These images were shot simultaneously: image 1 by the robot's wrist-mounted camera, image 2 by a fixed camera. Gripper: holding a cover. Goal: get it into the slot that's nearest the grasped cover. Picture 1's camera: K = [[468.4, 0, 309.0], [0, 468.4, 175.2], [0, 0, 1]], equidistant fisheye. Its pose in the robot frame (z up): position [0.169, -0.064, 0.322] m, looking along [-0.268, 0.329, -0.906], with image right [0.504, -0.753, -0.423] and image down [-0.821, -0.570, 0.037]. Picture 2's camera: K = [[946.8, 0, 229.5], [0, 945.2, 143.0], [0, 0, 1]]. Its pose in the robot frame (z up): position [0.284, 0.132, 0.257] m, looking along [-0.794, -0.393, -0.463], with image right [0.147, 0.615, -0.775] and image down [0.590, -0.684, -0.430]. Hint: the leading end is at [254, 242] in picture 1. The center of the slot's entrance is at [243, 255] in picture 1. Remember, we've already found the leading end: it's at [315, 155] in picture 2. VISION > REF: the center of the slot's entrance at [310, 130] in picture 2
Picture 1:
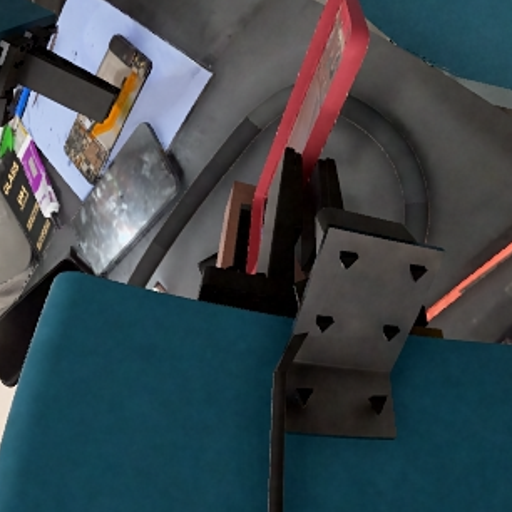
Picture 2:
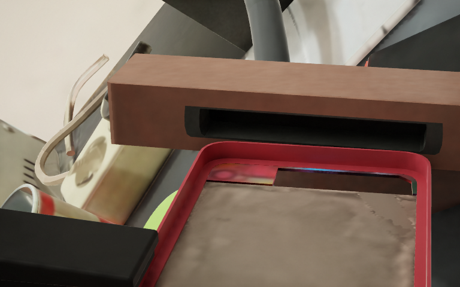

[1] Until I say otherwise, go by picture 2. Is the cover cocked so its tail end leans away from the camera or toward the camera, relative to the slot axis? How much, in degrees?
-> away, 0.4°

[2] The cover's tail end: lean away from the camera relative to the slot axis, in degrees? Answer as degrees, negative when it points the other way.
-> 0.4

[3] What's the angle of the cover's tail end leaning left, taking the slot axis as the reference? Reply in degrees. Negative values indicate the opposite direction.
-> -1.2

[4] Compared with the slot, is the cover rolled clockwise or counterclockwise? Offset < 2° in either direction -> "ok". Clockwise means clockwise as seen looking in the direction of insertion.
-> ok

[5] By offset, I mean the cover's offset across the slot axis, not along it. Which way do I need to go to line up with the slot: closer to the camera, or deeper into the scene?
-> Closer to the camera.

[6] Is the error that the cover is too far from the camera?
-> Yes
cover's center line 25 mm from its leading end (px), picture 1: [266, 213]
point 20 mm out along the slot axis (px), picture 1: [250, 234]
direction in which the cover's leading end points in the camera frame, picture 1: [-0.33, 0.72, 0.61]
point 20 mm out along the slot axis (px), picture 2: [301, 154]
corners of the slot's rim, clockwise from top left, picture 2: [198, 108], [427, 124], [425, 152], [199, 135]
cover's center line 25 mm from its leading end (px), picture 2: [306, 190]
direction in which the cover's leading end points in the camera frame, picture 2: [0.19, -0.40, 0.90]
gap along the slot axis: 10 mm
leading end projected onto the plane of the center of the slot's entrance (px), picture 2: [319, 143]
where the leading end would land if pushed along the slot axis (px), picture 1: [250, 252]
